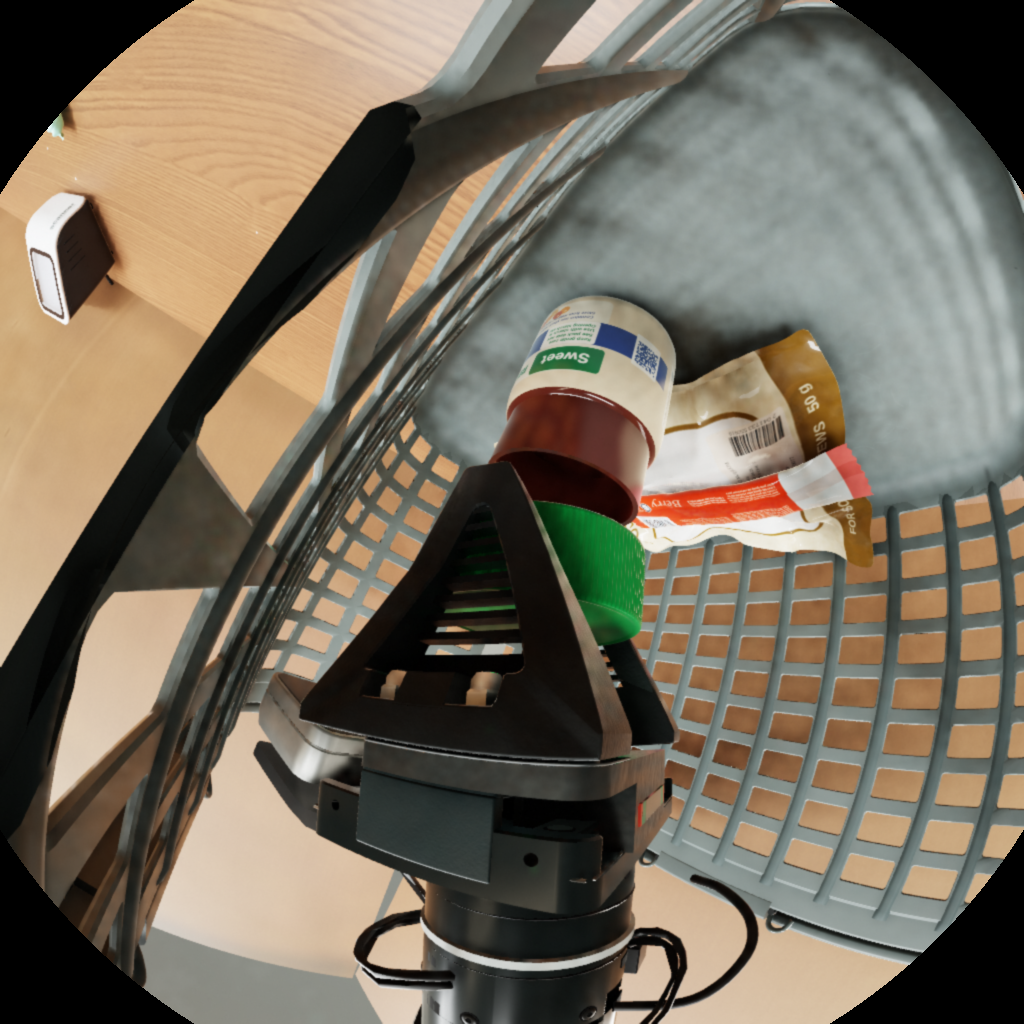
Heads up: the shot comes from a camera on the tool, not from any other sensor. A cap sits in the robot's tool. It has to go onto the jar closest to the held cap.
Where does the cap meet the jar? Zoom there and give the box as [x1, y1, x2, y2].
[300, 330, 700, 730]
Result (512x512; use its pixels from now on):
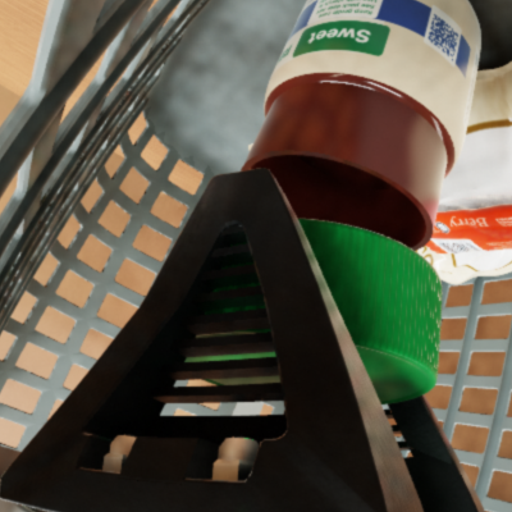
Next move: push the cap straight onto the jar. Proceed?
Not yet. Swing the cap's back end 12° left and 8° away from the camera, pivoting on its leading end. Shift the cap 1 mm left and 8 mm away from the camera. Then push it straight on.
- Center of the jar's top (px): (333, 210)
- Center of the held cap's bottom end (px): (309, 285)
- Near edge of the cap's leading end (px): (328, 220)
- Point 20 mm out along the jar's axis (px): (311, 272)
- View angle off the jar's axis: 65°
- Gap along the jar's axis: 26 mm
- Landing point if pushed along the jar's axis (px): (340, 200)
